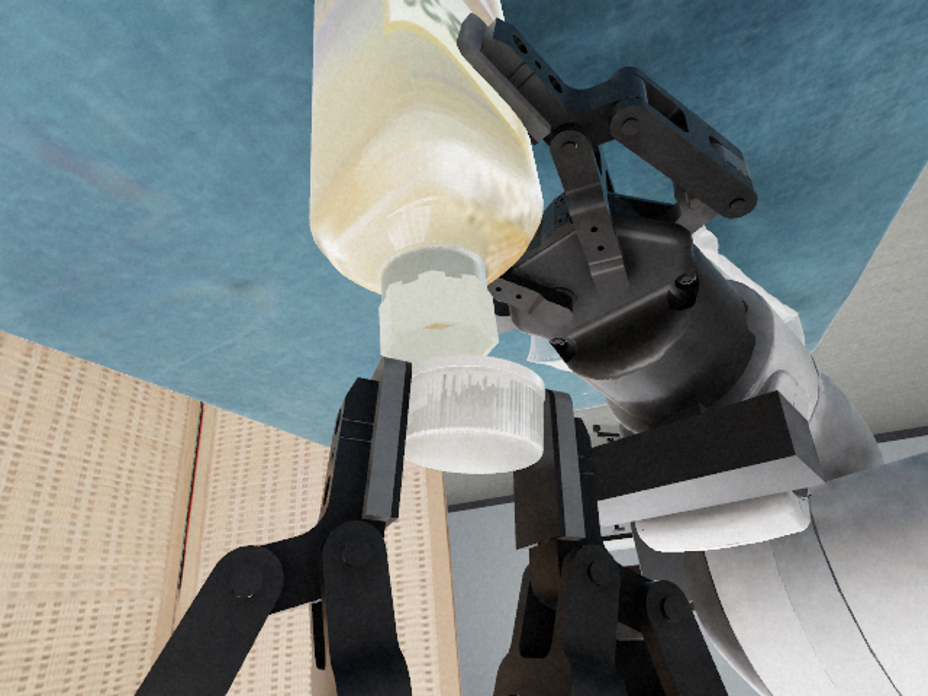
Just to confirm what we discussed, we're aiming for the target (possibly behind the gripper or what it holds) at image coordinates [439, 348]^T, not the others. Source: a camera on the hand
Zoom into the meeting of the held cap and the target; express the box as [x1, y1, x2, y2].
[350, 280, 640, 570]
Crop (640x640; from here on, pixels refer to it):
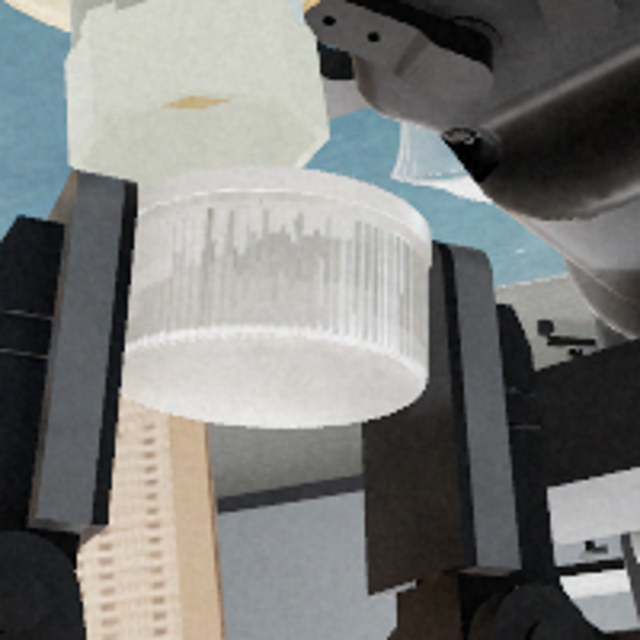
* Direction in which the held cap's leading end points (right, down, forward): [0.05, -0.88, 0.47]
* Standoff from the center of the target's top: 0.0118 m

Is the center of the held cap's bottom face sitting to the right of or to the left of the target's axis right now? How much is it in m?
Right, 0.0074 m

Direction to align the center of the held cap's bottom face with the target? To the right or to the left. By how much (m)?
Left, 0.0074 m
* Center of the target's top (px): (198, 151)
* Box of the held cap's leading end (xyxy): [112, 164, 430, 294]
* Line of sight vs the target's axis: 65°
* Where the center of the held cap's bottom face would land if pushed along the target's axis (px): (260, 145)

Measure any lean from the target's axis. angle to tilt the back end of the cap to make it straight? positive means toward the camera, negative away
-3°

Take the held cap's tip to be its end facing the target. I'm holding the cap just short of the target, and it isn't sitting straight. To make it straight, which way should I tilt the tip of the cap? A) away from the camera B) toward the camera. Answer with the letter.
B
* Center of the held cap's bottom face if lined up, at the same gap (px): (206, 243)
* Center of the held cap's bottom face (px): (270, 237)

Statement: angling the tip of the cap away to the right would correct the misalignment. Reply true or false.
false

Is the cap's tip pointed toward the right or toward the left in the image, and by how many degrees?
Toward the right, 8°
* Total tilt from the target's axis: 9°
